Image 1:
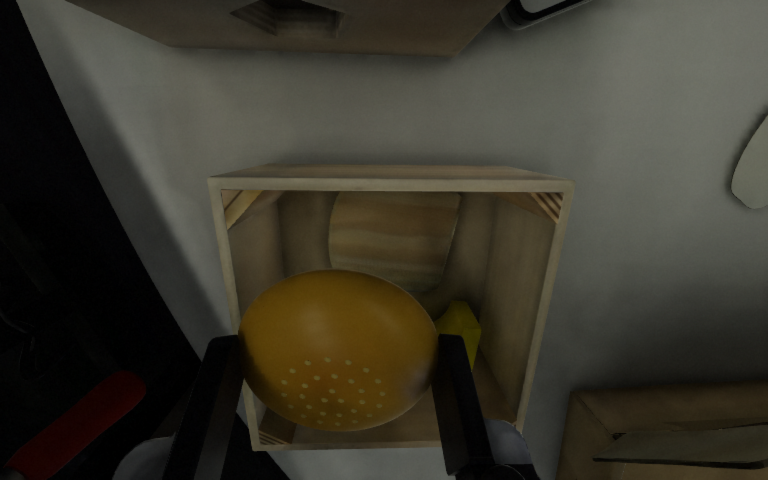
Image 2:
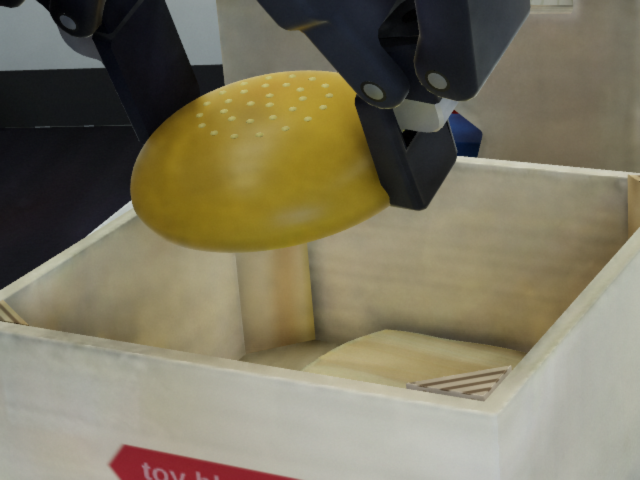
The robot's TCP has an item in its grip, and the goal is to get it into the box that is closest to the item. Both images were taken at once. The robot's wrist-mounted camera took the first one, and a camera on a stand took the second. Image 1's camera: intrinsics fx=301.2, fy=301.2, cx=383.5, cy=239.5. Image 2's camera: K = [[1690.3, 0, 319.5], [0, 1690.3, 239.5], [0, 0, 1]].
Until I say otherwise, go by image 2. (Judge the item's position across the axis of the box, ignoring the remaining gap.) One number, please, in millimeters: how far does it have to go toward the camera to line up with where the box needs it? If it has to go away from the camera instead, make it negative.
+14.5 mm
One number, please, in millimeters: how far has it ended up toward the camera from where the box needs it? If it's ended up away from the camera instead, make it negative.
-14.5 mm
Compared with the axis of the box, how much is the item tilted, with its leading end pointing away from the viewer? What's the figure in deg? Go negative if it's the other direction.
7.1
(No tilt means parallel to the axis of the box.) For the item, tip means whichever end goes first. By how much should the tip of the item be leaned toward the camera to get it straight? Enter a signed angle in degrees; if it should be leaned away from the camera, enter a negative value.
7.1°
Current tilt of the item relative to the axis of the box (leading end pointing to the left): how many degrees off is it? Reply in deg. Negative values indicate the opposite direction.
-6.2
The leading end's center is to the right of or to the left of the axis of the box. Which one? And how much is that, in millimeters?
left, 13.9 mm
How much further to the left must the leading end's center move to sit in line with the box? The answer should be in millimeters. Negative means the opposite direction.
-13.9
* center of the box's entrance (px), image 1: (390, 335)
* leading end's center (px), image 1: (341, 344)
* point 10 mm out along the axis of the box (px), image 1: (392, 351)
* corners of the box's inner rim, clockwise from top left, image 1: (218, 188), (563, 191), (512, 440), (260, 445)
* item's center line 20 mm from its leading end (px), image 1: (333, 393)
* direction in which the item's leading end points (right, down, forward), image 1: [0.00, -0.47, 0.88]
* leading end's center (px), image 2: (281, 181)
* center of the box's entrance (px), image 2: (345, 246)
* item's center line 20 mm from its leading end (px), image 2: (264, 107)
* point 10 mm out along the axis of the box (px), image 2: (342, 206)
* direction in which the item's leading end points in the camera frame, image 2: [0.18, 0.86, 0.48]
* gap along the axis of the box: 12.4 mm
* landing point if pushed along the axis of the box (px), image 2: (285, 229)
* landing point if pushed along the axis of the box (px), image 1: (344, 324)
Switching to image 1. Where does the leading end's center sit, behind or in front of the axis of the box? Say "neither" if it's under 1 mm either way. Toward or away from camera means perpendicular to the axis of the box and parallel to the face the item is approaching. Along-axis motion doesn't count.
in front
